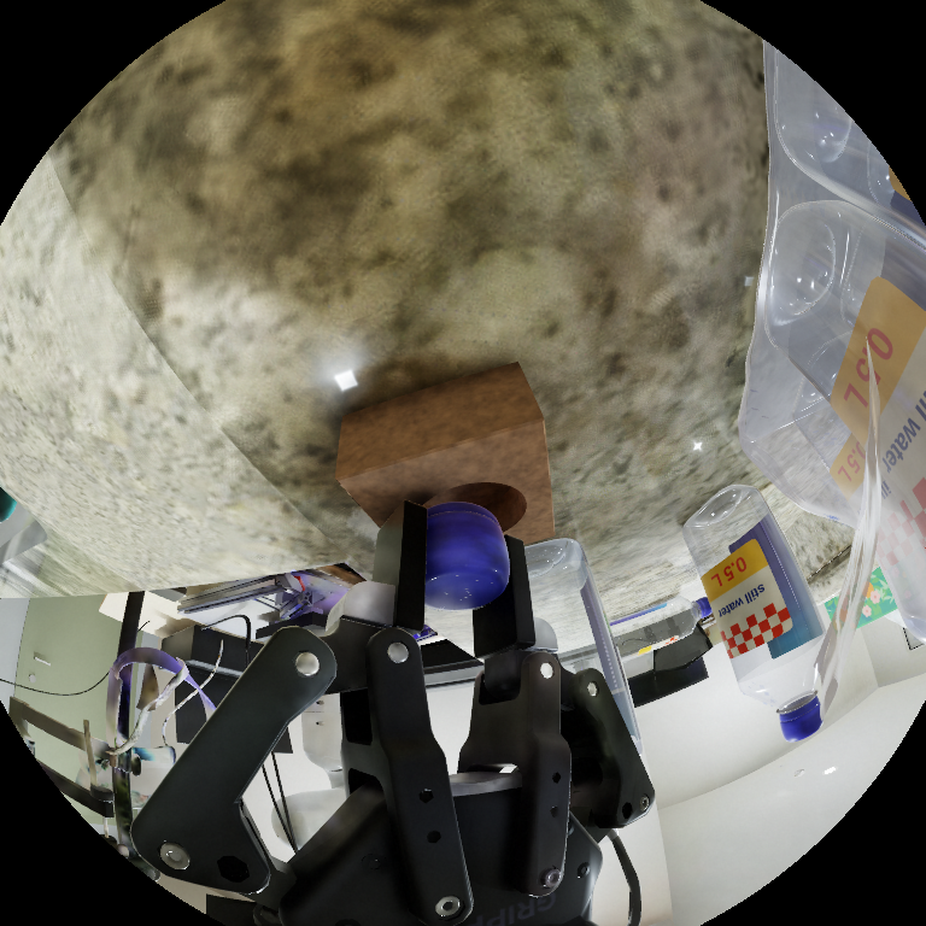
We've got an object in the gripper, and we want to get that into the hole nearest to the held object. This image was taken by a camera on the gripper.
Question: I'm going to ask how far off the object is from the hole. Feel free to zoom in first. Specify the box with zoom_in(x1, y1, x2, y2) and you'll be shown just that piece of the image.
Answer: zoom_in(290, 400, 560, 670)
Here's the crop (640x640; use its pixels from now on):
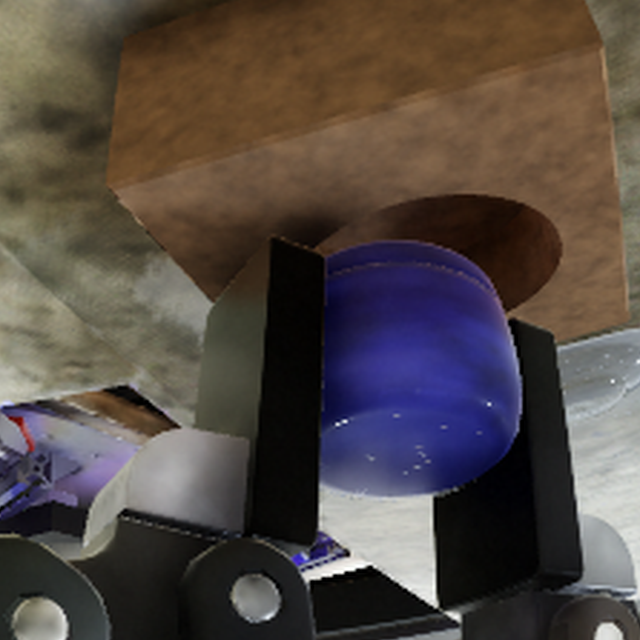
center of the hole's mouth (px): (433, 274)
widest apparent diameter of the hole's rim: 264 px
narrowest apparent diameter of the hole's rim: 137 px
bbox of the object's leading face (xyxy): [280, 234, 494, 367]
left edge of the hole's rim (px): (302, 295)
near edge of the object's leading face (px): (374, 235)
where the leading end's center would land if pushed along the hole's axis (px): (384, 281)
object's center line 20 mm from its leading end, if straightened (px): (409, 444)
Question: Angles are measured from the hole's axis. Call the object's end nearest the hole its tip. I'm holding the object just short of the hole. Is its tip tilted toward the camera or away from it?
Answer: Away from the camera.
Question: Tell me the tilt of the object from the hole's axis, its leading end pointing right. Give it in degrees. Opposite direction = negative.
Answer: +3
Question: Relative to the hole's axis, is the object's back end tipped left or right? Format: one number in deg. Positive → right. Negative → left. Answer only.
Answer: -3
